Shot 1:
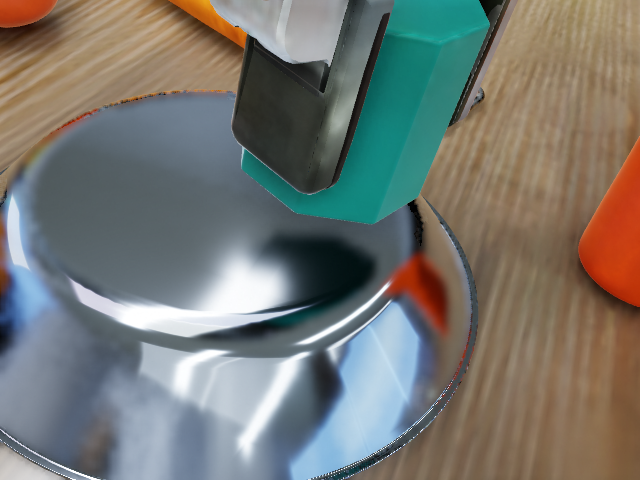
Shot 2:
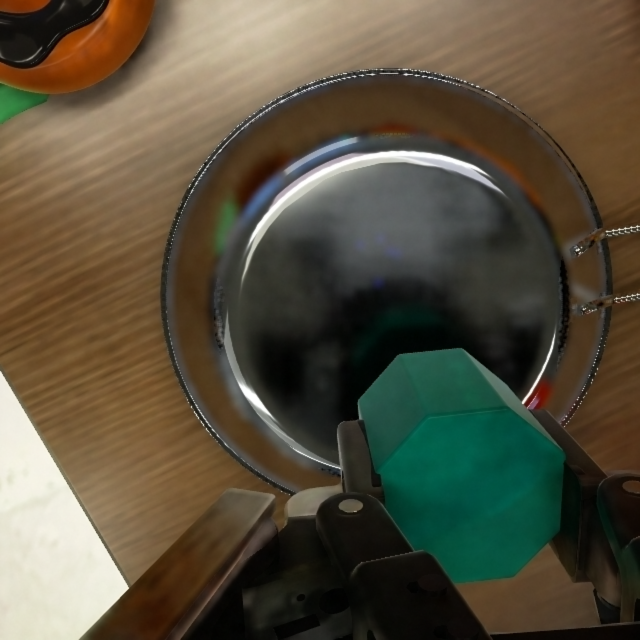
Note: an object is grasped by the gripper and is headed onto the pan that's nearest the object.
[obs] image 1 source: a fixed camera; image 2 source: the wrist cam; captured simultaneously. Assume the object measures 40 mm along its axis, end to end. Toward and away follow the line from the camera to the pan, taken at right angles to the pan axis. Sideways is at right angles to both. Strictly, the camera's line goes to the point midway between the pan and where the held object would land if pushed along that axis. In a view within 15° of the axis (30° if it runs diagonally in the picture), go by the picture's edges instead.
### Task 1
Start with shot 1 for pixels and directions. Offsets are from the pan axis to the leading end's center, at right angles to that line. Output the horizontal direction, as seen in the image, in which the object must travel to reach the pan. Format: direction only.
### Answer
left

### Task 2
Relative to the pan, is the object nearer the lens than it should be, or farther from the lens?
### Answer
Nearer

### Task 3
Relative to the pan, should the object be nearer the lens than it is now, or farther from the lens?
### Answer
Farther

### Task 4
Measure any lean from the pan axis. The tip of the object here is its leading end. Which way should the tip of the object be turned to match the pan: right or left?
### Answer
Right

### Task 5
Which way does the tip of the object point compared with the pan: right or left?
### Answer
Left
